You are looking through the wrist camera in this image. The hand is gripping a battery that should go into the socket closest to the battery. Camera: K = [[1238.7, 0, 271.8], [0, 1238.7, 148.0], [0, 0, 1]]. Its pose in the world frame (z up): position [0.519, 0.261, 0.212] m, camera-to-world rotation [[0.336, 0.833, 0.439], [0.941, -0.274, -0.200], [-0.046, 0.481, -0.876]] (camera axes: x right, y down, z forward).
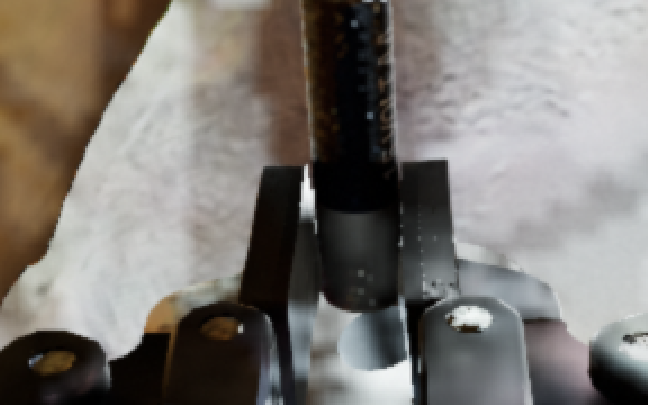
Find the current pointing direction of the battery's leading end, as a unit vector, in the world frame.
[0.96, -0.25, 0.09]

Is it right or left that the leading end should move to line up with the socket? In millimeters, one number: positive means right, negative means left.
0.4

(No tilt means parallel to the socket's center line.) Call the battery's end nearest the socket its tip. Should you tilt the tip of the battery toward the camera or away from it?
away

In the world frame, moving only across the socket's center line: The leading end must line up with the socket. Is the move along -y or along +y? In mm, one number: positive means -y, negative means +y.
-0.5

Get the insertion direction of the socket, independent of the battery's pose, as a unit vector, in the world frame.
[1.00, -0.01, 0.00]

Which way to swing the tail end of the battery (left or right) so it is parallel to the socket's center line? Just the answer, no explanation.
Left

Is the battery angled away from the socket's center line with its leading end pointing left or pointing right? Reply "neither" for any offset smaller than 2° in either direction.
Left

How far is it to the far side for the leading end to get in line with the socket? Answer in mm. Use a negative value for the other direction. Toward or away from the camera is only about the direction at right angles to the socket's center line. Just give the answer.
-0.1

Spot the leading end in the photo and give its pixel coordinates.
[363, 298]

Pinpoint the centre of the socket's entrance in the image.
[381, 337]

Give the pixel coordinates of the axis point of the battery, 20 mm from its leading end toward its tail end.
[355, 179]

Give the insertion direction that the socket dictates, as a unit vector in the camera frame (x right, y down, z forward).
[0.33, 0.83, 0.44]

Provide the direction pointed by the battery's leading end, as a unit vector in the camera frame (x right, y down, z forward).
[0.08, 0.92, 0.39]

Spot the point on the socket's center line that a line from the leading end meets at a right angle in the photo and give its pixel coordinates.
[365, 297]

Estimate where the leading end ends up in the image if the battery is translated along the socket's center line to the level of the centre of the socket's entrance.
[378, 338]
